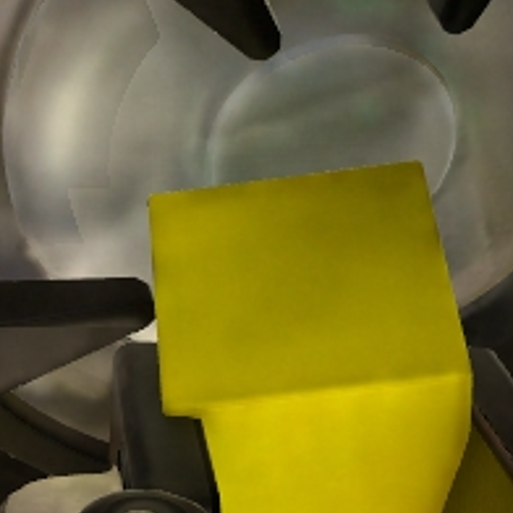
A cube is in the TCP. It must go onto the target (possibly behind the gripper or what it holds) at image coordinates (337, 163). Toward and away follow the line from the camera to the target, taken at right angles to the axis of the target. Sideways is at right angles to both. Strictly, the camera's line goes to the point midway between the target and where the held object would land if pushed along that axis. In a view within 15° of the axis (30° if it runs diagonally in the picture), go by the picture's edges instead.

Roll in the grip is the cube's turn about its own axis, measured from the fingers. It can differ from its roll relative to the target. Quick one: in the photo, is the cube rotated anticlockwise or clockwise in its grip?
It's rotated anticlockwise in its grip.
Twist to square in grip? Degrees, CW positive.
+12°
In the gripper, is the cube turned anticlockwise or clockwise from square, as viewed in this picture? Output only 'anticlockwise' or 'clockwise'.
anticlockwise
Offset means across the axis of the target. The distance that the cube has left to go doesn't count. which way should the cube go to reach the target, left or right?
right
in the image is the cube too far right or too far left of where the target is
too far left
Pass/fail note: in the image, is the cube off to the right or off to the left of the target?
Off to the left
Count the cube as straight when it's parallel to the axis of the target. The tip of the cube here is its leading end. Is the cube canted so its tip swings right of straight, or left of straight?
Right
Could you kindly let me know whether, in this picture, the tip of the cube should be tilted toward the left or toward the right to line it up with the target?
The tip should be tilted toward the left.
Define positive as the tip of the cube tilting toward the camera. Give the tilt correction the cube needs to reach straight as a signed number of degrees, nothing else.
-6
